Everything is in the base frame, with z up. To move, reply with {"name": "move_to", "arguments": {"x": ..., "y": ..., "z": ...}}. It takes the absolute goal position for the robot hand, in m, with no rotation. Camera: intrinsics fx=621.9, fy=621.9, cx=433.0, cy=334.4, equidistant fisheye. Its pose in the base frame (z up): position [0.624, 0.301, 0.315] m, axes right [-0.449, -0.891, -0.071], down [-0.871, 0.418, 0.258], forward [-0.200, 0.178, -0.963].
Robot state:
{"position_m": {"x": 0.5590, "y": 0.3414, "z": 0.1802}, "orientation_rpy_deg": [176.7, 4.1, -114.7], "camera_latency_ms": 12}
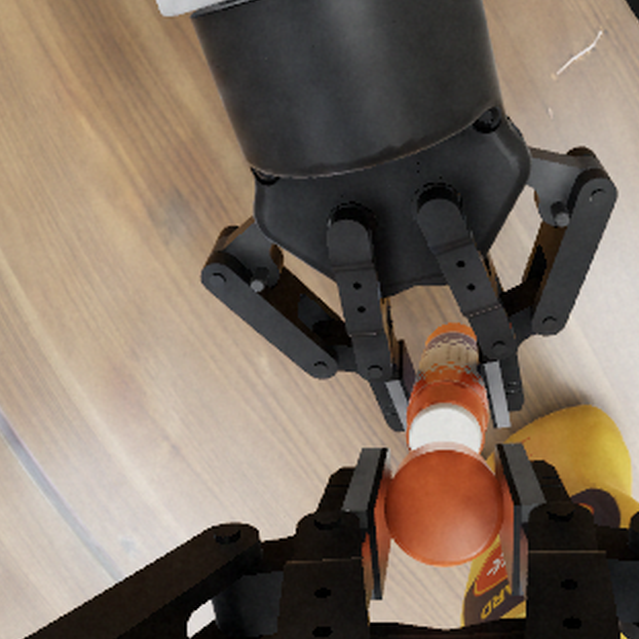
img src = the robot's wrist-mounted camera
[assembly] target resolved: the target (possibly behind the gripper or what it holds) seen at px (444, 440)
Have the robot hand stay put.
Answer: {"name": "move_to", "arguments": {"x": 0.5590, "y": 0.3414, "z": 0.1802}}
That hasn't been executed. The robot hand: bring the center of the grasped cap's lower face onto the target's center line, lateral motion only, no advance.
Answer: {"name": "move_to", "arguments": {"x": 0.5598, "y": 0.3428, "z": 0.1802}}
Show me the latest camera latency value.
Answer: 12 ms
